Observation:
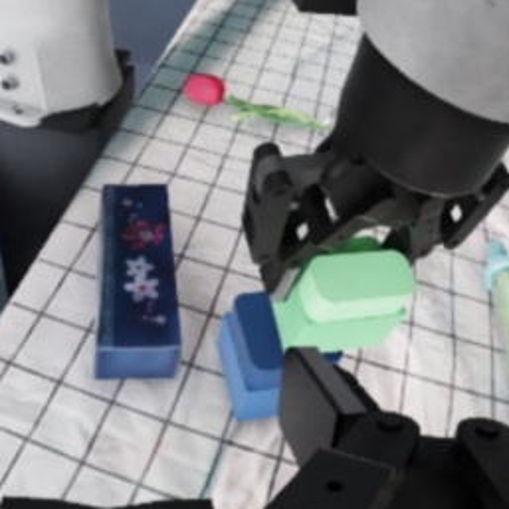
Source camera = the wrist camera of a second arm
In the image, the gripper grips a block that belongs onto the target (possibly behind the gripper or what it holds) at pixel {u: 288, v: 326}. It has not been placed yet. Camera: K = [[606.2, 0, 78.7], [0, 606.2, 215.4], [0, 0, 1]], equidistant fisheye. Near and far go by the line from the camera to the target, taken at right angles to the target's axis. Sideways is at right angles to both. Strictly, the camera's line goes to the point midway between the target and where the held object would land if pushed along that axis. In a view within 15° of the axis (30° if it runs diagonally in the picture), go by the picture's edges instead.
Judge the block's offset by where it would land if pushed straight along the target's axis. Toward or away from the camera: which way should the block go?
Toward the camera
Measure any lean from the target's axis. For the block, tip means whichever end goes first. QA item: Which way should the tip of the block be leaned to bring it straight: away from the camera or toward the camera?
The tip should be leaned 7° toward the camera.
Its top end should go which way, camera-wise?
Away from the camera.
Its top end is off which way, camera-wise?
Toward the camera.
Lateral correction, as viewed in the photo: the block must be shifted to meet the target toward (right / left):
Left
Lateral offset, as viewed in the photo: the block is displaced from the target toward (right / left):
Right
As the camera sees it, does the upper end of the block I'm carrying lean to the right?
Yes
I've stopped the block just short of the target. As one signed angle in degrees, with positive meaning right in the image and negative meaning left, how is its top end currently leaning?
7°
